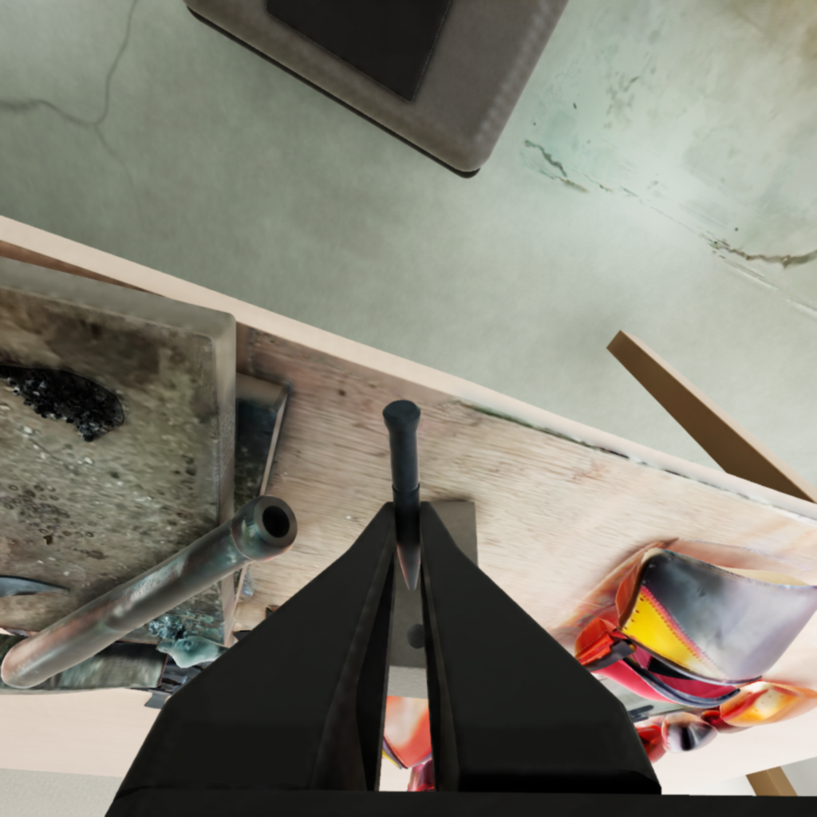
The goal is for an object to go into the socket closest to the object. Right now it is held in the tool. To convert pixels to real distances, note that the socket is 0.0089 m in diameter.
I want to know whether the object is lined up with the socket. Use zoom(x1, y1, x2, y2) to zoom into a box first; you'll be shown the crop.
zoom(330, 530, 500, 700)
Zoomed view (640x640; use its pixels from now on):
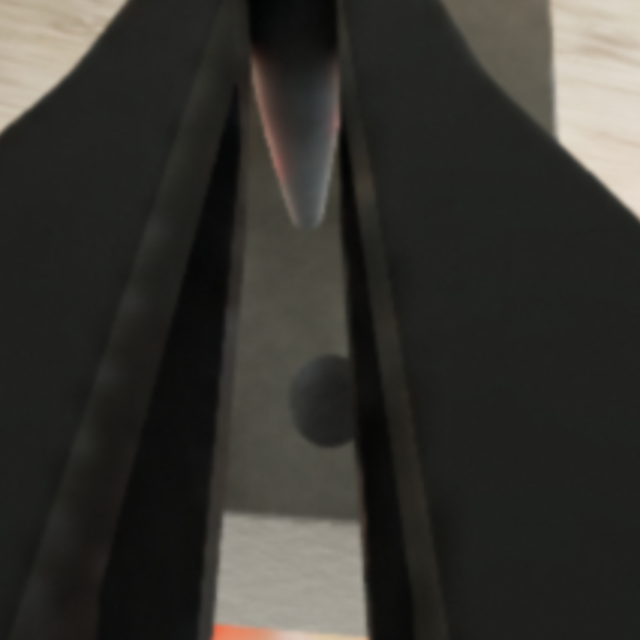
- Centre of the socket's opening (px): (330, 400)
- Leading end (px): (306, 214)
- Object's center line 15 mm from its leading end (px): (301, 123)
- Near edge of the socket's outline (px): (339, 446)
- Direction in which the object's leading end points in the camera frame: [0.03, 0.82, 0.58]
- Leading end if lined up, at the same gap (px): (303, 256)
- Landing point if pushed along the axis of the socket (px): (333, 360)

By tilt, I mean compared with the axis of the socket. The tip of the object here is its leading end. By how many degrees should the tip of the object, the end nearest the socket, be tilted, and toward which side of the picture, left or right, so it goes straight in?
4° to the right

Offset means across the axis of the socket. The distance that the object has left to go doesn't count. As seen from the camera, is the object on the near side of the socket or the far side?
far
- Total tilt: 4°
